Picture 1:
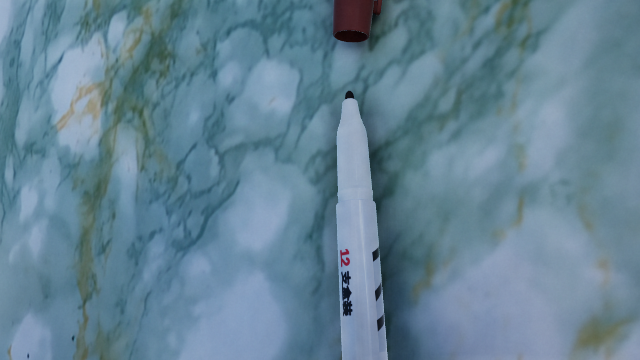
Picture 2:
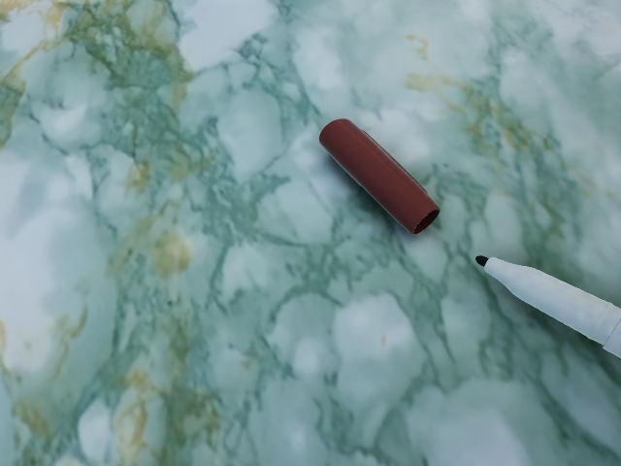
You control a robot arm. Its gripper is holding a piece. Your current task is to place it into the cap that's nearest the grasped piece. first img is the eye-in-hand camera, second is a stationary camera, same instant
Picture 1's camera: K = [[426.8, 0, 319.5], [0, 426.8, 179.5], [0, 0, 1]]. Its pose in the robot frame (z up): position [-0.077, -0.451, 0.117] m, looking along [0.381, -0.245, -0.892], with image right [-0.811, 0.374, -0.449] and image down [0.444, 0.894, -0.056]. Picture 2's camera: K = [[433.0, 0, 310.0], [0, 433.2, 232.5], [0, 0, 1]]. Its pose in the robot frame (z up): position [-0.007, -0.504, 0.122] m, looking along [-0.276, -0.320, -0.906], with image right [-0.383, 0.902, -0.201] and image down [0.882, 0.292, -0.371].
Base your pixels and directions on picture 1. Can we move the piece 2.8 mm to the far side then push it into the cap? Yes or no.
No. Swing the piece's back end 7° left and 18° to the far side, pivoting on its leading end. Then make that move, and push it straight in.
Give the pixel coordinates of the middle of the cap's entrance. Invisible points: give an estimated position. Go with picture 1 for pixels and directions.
[351, 36]
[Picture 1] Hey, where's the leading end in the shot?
[349, 90]
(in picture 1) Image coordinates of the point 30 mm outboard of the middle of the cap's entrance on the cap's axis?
[343, 141]
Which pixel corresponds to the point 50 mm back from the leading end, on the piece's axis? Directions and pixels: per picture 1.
[359, 273]
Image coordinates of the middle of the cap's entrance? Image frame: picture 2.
[426, 221]
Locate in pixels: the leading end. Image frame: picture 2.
[475, 257]
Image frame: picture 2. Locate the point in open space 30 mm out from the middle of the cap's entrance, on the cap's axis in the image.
[510, 304]
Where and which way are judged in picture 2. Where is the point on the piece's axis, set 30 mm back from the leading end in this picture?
[601, 321]
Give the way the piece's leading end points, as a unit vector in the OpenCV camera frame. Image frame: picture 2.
[-0.69, -0.43, 0.57]
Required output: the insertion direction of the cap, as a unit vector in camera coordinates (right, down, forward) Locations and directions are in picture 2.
[-0.59, -0.70, 0.40]
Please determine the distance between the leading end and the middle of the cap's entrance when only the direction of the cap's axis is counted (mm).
16.2 mm
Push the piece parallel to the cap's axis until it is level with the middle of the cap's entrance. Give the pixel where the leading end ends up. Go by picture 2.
[431, 214]
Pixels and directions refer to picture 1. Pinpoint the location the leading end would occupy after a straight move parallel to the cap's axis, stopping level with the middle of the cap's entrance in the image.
[353, 33]
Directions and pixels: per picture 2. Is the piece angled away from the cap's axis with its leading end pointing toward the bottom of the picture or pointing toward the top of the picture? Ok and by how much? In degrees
down, 17°
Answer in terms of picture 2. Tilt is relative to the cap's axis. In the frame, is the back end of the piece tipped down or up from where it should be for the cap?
up
